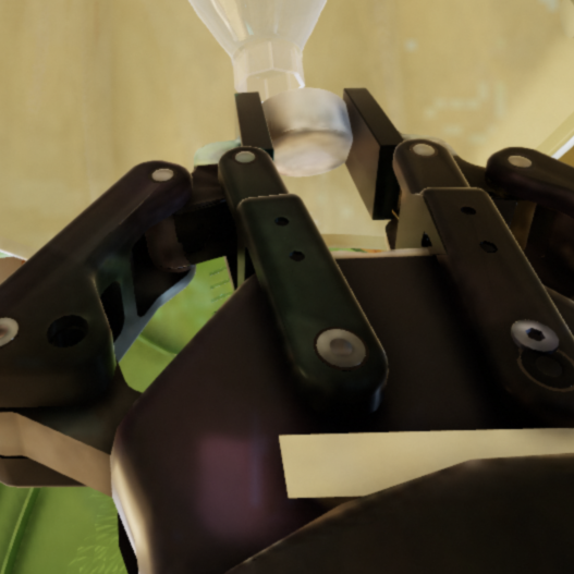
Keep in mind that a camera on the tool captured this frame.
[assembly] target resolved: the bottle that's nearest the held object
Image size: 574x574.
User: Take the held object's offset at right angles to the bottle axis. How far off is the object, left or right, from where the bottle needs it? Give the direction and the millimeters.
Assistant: 8.4 mm right

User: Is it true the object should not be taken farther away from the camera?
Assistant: No

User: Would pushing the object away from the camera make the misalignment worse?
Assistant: No

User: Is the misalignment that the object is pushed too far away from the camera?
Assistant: No

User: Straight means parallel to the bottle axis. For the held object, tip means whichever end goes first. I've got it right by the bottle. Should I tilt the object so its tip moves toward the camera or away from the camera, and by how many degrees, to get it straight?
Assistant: Tip toward the camera, 5.7°

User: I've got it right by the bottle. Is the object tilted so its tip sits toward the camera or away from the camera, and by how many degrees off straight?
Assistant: Tip away from the camera, 5.7°
